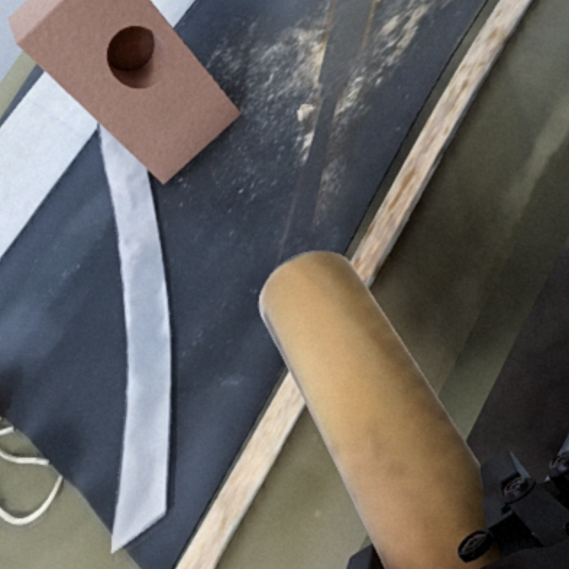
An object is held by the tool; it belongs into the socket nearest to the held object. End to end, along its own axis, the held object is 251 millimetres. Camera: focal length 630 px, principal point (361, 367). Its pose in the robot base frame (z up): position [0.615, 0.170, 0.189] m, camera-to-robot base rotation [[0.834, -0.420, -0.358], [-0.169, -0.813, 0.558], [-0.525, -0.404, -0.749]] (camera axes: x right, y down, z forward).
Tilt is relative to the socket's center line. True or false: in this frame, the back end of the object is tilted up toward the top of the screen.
False
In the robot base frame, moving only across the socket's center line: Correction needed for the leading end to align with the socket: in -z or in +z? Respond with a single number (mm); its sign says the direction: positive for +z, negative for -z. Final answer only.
-0.1
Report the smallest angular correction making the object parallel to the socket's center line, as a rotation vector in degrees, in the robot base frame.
[-5, -2, 7]
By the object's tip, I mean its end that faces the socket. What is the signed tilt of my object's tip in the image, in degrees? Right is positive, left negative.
2.3°
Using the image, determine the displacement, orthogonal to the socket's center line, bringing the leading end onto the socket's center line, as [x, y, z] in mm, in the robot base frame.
[0.4, 0.2, -0.1]
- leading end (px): (303, 283)
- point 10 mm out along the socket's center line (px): (142, 63)
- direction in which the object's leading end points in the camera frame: [-0.41, -0.72, 0.55]
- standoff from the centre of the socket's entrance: 235.7 mm
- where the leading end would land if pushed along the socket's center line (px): (137, 58)
